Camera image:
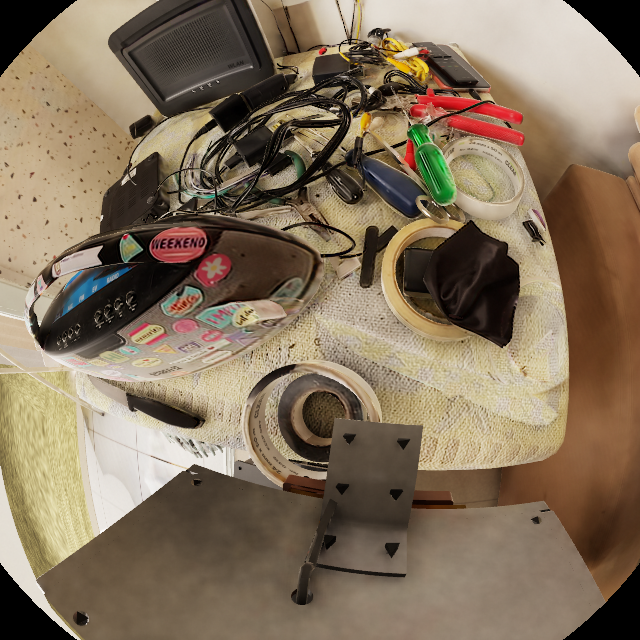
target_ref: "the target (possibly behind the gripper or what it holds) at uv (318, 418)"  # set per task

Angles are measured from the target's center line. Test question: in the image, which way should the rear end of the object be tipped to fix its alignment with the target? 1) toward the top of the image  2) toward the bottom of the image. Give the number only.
1
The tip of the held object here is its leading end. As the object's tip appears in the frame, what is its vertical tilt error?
Tip tilted up
